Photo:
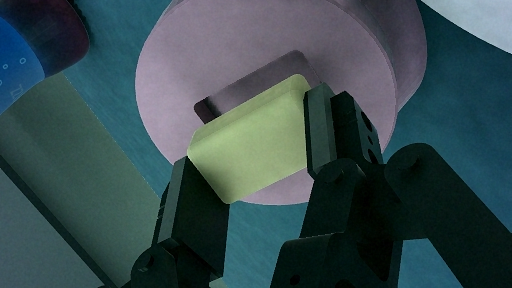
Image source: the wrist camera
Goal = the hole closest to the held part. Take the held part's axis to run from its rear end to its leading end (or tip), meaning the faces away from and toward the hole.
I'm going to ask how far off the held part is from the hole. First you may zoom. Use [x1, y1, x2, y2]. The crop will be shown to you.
[160, 0, 400, 240]
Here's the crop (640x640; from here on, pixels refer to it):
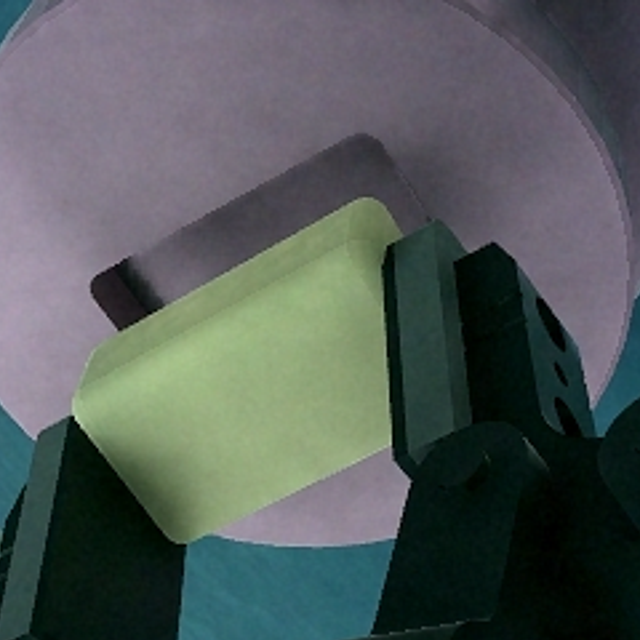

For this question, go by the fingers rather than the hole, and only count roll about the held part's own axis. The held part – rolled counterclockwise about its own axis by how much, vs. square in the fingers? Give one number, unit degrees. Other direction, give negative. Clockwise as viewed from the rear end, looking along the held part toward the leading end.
0

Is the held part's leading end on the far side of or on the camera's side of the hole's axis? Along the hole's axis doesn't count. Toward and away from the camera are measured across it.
camera's side

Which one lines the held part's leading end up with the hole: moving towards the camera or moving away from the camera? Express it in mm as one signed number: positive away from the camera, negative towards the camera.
+1.8

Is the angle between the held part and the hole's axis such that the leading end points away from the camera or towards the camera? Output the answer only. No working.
away
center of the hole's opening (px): [275, 287]
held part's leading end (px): [278, 344]
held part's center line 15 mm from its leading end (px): [264, 410]
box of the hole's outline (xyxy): [76, 126, 481, 427]
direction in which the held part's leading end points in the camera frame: [0.12, -0.53, 0.84]
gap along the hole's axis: 14.5 mm
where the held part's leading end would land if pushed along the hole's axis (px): [292, 279]
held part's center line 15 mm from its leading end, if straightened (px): [262, 418]
